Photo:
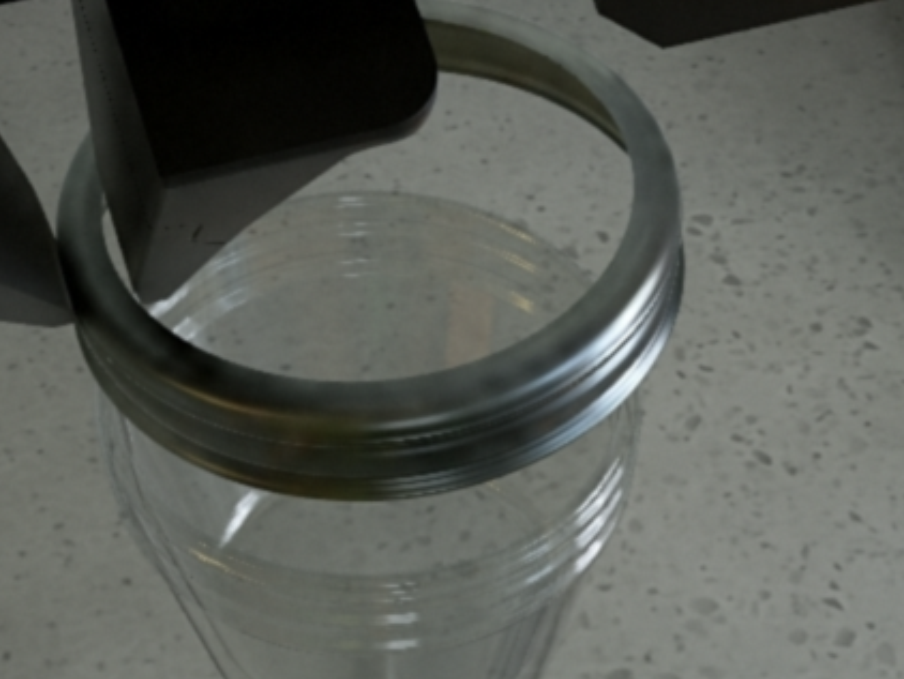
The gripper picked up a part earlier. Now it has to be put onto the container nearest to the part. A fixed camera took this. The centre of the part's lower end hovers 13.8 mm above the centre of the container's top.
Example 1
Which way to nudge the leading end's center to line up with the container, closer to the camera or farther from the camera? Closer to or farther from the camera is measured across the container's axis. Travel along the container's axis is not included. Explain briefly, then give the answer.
Leading end at (382, 261), container at (373, 365)
Gap along the axis ≈ 13.8 mm
Pushed straight on, it lands at (385, 328)
Its miss has a component of 37.4 px farther from the camera
Scale that way ≈ 4.74 px/mm
Offset = 37.4 / 4.74 = 7.9 mm
=> Closer
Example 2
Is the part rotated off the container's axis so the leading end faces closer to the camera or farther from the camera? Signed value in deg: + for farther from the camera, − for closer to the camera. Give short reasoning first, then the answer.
If it were straight, the part would be seen about 47° from end-on
It's seen about 46° from end-on
Its upper end leans 47 - 46 = 1° closer to the camera, so its leading end points farther from the camera
=> 1
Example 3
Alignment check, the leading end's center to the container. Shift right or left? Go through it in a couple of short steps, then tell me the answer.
Leading end at (382, 261), container at (373, 365)
Gap along the axis ≈ 13.8 mm
Pushed straight on, it lands at (385, 328)
Its miss has a component of 14.2 px right
Scale that way ≈ 6.54 px/mm
Offset = 14.2 / 6.54 = 2.2 mm
=> Left
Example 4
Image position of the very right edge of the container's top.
(638, 358)
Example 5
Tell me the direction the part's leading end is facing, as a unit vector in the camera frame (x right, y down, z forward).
[-0.02, 0.53, 0.85]
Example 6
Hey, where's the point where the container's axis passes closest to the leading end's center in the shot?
(369, 299)
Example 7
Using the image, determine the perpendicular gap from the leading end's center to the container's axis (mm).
8.2 mm
